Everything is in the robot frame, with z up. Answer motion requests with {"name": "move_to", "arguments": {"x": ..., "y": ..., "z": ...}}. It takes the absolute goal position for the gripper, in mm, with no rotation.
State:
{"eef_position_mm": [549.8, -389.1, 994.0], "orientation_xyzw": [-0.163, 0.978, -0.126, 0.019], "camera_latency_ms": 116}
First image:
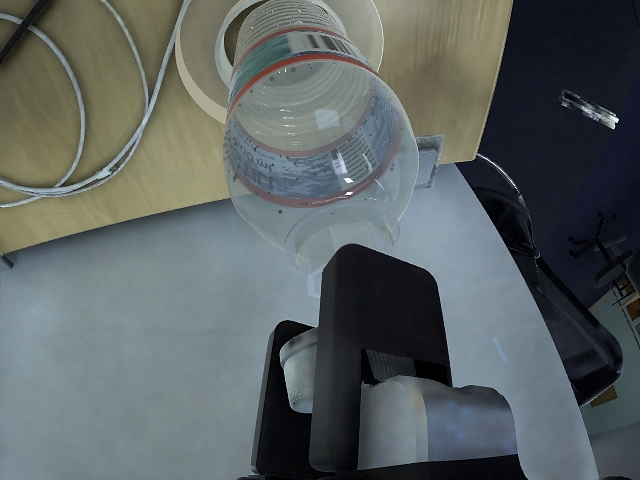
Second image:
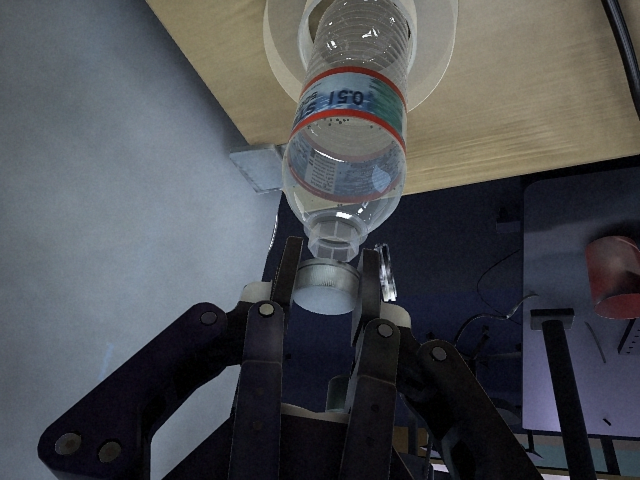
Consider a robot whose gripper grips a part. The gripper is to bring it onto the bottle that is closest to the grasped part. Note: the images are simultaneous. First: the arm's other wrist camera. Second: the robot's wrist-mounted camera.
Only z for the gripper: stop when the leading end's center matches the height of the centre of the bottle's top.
{"name": "move_to", "arguments": {"x": 549.8, "y": -389.1, "z": 977.6}}
